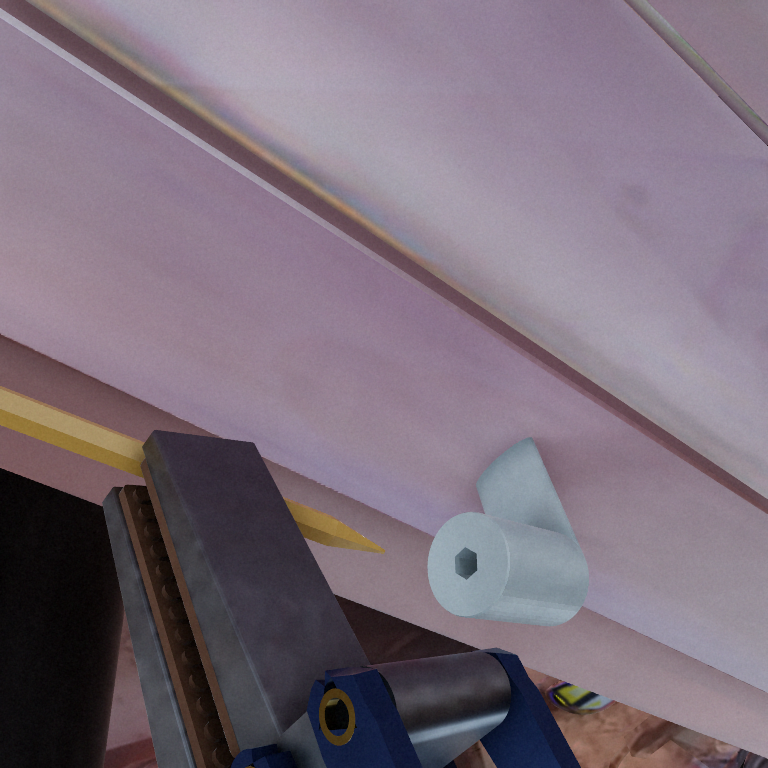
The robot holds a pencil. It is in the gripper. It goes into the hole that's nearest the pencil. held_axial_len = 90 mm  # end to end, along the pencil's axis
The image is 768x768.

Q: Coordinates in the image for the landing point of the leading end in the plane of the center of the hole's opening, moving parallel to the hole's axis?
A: (452, 563)
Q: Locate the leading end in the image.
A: (383, 551)
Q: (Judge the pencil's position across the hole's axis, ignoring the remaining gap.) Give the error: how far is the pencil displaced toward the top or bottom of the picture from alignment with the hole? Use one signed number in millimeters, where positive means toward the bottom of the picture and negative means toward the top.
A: +0.6 mm
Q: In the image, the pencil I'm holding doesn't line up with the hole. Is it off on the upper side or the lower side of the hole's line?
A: lower
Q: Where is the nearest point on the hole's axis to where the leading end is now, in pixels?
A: (397, 551)
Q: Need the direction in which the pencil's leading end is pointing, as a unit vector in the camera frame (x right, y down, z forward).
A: [0.79, 0.40, 0.46]
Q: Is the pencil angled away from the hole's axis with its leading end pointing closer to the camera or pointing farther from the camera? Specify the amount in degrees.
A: closer, 13°
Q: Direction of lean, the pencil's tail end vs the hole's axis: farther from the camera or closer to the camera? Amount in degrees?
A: farther, 13°
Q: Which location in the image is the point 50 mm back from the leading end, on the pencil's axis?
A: (167, 469)
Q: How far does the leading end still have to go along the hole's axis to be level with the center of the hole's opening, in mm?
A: 22.7 mm
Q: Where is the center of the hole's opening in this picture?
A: (465, 563)
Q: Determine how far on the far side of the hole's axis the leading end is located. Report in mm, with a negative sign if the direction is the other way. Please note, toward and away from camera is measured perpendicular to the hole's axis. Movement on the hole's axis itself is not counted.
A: 4.0
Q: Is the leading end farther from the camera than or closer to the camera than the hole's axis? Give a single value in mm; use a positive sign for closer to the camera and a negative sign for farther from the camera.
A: -4.0
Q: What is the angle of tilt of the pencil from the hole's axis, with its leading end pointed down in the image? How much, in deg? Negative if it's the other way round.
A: 9
